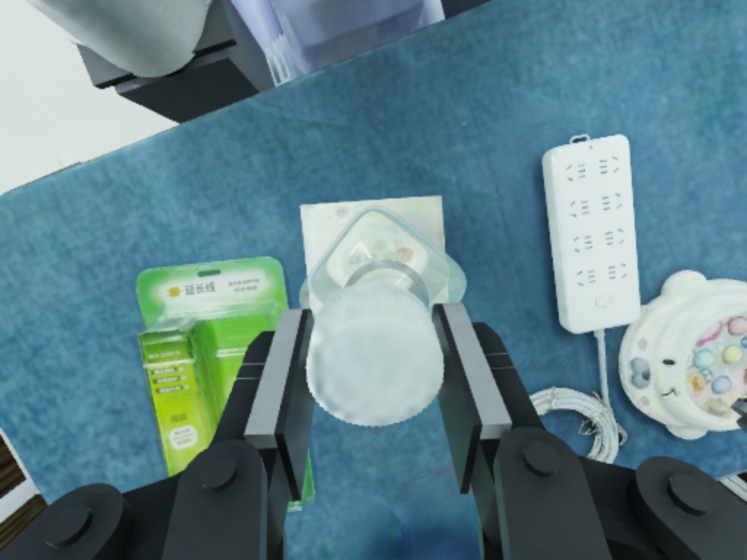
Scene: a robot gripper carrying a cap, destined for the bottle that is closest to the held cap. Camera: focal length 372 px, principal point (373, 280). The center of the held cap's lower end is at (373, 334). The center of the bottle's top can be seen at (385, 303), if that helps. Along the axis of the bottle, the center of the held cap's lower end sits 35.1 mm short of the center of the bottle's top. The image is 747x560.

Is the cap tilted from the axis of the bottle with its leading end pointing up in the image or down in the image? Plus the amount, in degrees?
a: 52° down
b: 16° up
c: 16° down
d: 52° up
b

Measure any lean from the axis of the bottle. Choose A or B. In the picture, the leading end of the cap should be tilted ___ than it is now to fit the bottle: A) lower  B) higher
A

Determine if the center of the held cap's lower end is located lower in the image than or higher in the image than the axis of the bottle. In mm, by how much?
0 mm

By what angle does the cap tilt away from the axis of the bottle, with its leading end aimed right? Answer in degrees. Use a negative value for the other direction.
-1

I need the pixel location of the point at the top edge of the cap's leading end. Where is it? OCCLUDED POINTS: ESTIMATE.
(373, 281)

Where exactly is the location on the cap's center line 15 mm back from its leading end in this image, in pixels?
(375, 370)

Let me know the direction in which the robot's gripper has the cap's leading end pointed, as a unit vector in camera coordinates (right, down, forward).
[-0.03, -0.43, 0.90]

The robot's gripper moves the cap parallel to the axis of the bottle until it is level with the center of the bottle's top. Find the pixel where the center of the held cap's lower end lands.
(372, 303)

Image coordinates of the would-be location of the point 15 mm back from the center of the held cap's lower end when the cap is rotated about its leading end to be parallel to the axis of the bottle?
(374, 355)
